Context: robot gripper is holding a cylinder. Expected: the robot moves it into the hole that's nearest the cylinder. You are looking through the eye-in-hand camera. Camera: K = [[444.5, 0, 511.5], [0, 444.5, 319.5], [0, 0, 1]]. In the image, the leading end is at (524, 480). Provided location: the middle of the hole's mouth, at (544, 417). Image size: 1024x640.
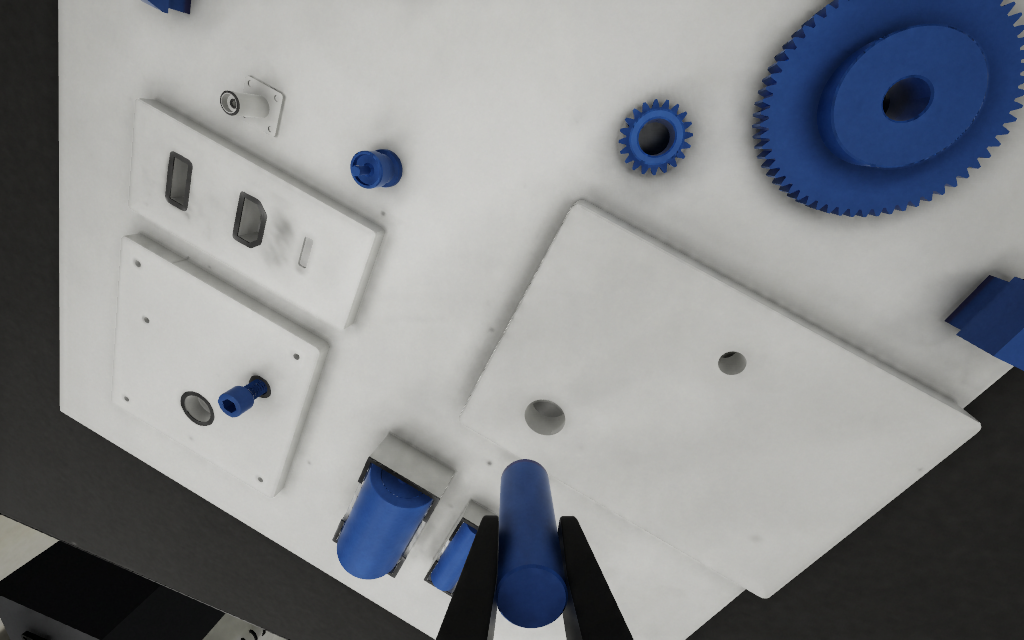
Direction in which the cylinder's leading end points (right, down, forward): [-0.01, -0.15, 0.99]
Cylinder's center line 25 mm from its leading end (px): (527, 527)
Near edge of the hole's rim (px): (550, 401)
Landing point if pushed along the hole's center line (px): (545, 417)
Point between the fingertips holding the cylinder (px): (525, 523)
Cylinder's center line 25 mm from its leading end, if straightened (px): (505, 540)
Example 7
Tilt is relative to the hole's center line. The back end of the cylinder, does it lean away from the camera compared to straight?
No
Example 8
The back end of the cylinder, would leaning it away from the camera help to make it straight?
Yes
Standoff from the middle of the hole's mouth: 38 mm
